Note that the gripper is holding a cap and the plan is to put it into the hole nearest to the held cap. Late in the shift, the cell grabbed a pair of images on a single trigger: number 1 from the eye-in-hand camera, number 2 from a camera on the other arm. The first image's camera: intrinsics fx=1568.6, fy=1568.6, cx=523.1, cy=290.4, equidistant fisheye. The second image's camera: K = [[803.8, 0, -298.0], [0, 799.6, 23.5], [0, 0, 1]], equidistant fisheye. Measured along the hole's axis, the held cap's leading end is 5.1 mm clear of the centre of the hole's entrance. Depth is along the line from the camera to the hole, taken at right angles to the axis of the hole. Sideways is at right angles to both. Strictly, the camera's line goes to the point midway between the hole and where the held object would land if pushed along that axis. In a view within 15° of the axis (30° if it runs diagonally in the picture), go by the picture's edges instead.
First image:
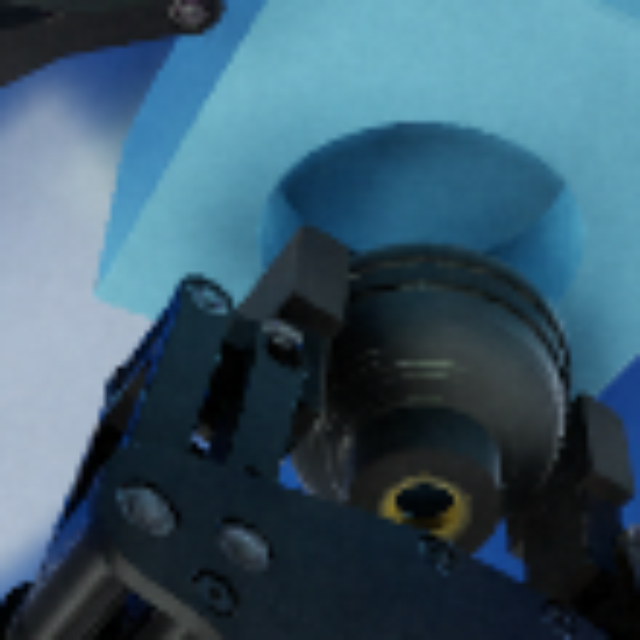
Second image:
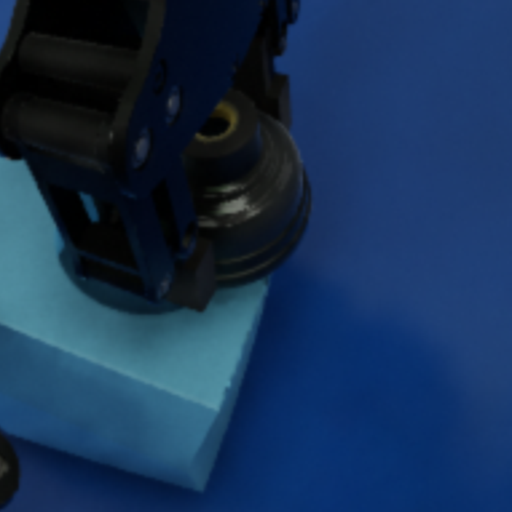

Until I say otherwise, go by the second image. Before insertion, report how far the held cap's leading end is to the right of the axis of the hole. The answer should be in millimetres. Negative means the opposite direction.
17.4
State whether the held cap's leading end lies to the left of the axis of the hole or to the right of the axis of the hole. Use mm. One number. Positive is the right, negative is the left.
17.4
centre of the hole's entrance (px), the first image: (421, 246)
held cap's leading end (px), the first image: (421, 368)
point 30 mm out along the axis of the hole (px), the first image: (421, 424)
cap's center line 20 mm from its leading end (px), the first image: (423, 456)
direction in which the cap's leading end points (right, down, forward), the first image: [-0.06, -0.52, 0.85]
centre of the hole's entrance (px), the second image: (145, 235)
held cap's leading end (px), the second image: (224, 213)
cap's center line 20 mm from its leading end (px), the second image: (217, 156)
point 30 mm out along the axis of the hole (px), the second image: (160, 144)
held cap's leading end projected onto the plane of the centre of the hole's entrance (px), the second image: (220, 227)
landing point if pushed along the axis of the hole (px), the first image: (421, 340)
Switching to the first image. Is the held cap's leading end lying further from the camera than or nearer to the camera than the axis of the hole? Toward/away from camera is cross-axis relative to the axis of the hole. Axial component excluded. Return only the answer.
further
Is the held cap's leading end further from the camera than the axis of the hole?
yes
